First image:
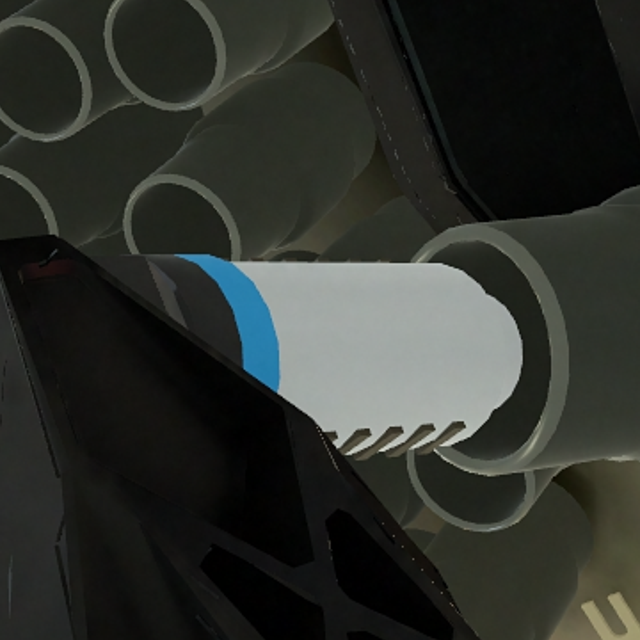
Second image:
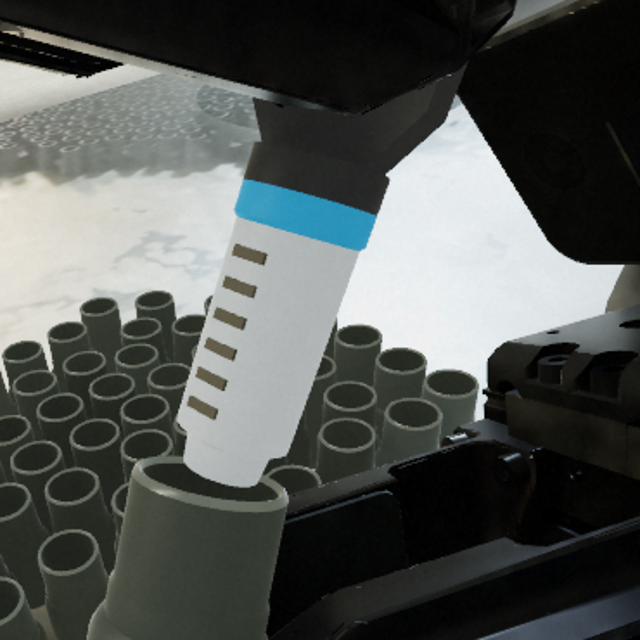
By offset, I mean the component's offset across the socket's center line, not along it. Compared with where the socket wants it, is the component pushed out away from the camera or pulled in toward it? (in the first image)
Pulled in
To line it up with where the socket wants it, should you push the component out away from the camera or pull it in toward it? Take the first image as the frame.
Push out
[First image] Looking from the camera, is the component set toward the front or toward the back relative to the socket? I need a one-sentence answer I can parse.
It is set toward the front.
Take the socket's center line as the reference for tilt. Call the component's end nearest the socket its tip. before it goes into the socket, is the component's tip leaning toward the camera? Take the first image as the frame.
no
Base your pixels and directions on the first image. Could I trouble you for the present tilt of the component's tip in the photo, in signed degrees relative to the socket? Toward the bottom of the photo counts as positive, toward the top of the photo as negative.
+3°
